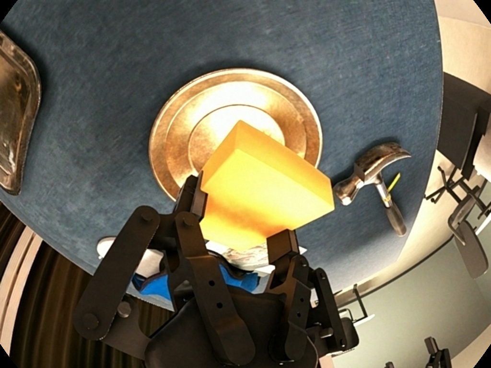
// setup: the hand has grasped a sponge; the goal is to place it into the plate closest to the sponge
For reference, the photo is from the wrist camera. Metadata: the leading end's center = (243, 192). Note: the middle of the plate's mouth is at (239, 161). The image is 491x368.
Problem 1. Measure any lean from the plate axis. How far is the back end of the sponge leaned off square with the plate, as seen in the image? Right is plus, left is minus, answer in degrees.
-16°
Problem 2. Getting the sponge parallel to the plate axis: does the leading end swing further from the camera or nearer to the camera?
further
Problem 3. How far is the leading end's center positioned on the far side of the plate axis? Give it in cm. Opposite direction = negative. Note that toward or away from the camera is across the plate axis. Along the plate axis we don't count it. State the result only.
1.21
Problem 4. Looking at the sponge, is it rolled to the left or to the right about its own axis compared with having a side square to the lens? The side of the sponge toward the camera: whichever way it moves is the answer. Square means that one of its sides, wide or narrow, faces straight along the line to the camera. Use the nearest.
right
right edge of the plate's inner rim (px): (320, 145)
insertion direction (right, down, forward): [-0.14, -0.63, 0.76]
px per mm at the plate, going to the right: 1.3
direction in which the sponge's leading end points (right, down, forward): [0.12, -0.77, 0.62]
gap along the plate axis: 2.19 cm
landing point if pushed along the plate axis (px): (240, 174)
